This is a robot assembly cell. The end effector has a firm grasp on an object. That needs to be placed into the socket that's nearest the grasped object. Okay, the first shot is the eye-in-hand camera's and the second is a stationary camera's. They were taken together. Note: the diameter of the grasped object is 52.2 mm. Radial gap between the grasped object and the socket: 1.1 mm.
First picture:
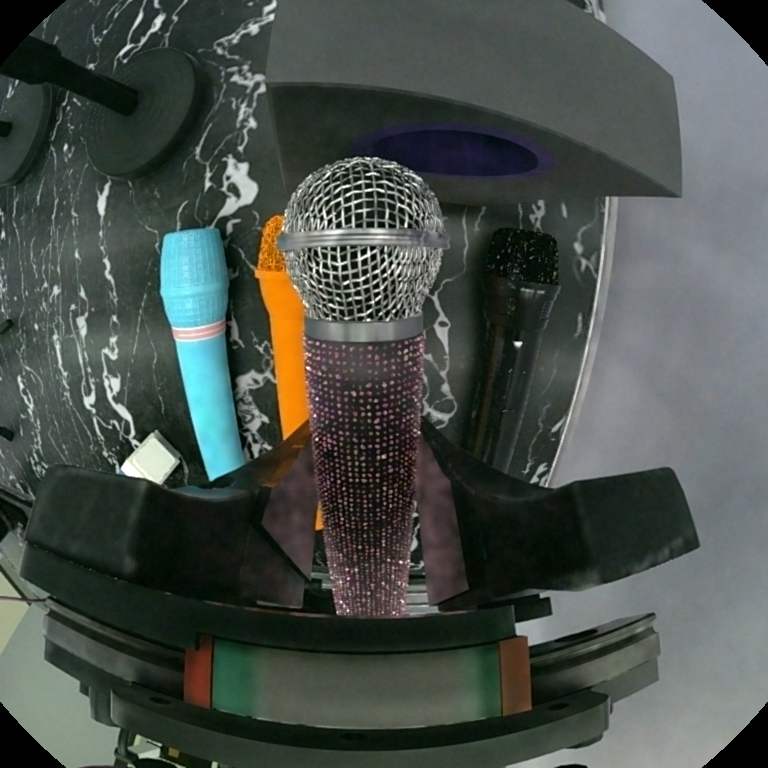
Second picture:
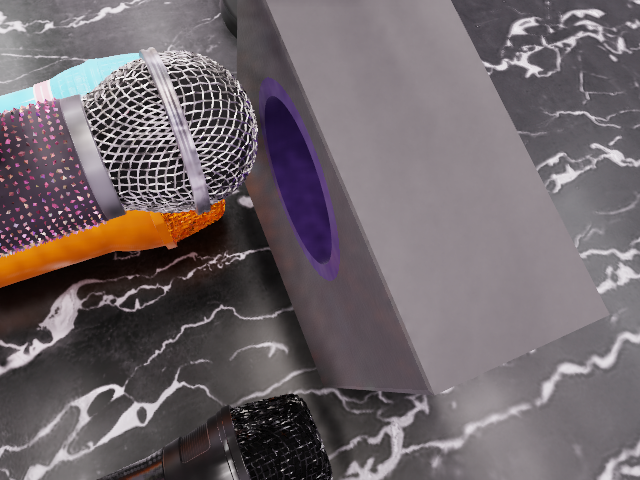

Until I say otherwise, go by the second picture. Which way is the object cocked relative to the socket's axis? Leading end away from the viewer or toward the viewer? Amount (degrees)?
away, 1°

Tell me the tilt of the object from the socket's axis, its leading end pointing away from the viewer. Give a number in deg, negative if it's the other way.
1

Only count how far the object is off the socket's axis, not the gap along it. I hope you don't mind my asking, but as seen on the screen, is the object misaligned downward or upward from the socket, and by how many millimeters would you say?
Upward, 25 mm

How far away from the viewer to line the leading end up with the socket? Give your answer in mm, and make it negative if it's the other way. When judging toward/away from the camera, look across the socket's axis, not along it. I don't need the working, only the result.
-13

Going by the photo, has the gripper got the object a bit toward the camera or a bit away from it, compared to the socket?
A bit away from the camera, 13 mm.

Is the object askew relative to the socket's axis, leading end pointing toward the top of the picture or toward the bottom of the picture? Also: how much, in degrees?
up, 1°
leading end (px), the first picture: x=363, y=160
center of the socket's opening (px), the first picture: x=453, y=157
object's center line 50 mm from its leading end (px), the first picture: x=363, y=317
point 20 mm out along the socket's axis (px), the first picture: x=451, y=216
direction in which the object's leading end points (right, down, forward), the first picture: [0.01, -0.93, -0.37]
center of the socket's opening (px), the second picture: x=295, y=183
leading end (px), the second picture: x=252, y=112
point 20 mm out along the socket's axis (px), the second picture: x=234, y=202
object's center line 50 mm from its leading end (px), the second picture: x=96, y=157
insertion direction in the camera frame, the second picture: [0.91, -0.33, 0.24]
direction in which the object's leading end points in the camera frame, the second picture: [0.90, -0.34, 0.26]
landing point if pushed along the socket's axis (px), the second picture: x=263, y=108
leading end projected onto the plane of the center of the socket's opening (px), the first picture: x=363, y=148

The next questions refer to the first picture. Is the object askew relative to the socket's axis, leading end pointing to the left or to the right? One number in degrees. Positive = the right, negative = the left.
-1

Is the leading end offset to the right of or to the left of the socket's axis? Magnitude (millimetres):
left, 28 mm
